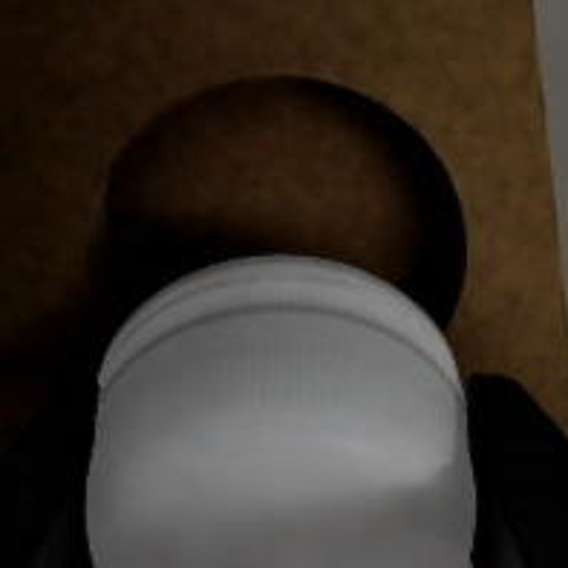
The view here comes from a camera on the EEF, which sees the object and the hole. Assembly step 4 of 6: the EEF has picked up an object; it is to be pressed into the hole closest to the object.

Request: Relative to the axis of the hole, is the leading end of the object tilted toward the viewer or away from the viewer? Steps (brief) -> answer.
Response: Leading end at (279, 405)
10 mm back along its center line: (278, 490)
If it were straight, that would be at (278, 474)
The difference has a component of 17.3 px away from the viewer
At about 10.71 px/mm, that's 17.3 / 10.71 = 1.6 mm
Its back end leans asin(1.6 / 10) = 9° that way, so its leading end points toward the viewer
Final answer: toward
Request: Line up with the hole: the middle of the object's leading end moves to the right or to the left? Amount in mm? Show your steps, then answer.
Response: Leading end at (279, 405), hole at (277, 258)
Gap along the axis ≈ 8.8 mm
Pushed straight in, it lands at (279, 353)
Its miss has a component of 3.3 px to the right
Scale that way ≈ 10.46 px/mm
Offset = 3.3 / 10.46 = 0.3 mm
Final answer: 0.3 mm left
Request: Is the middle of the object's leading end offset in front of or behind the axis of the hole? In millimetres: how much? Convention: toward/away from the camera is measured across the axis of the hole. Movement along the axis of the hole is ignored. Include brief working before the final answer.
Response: Leading end at (279, 405), hole at (277, 258)
Gap along the axis ≈ 8.8 mm
Pushed straight in, it lands at (279, 353)
Its miss has a component of 95.4 px away from the viewer
Scale that way ≈ 9.49 px/mm
Offset = 95.4 / 9.49 = 10.1 mm
Final answer: 10.1 mm behind
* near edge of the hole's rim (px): (279, 75)
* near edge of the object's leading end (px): (281, 253)
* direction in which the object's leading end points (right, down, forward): [-0.03, -0.41, 0.91]
